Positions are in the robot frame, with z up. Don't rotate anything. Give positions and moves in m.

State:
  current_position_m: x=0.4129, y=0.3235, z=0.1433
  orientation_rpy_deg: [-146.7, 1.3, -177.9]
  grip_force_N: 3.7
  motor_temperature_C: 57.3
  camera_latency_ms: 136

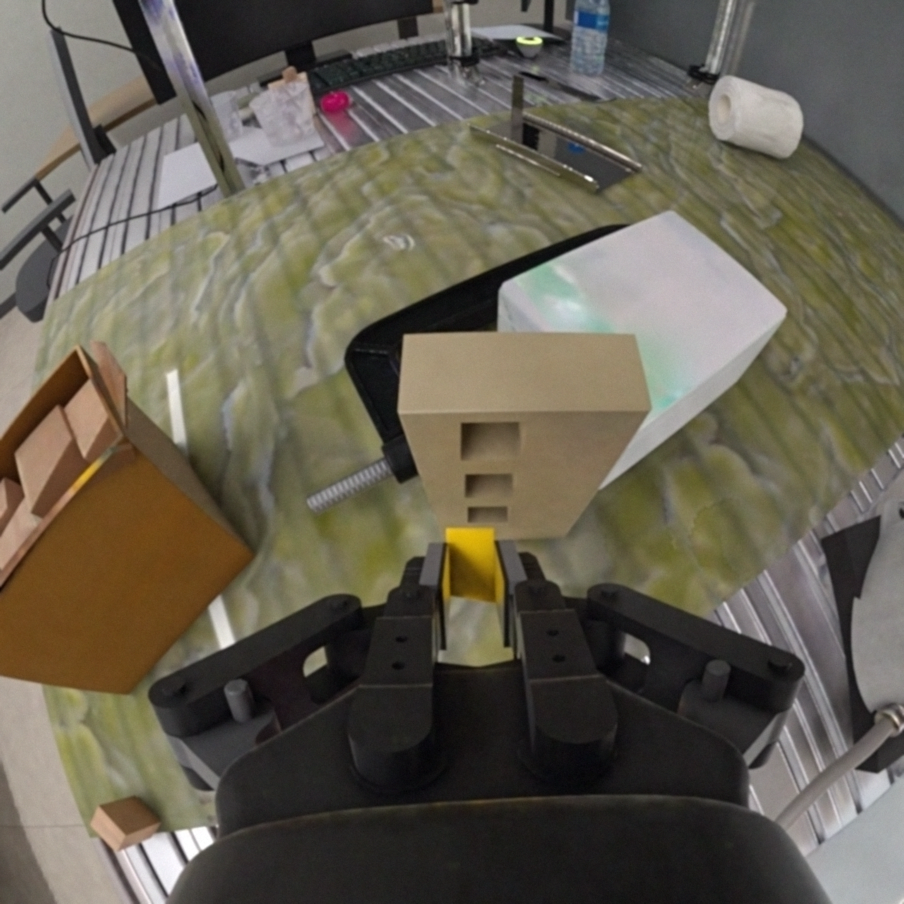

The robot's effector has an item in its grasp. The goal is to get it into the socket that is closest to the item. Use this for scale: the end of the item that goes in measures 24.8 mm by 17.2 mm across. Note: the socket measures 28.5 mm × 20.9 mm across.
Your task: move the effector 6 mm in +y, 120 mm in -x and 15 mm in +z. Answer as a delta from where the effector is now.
x=-0.1200, y=0.0060, z=0.0150
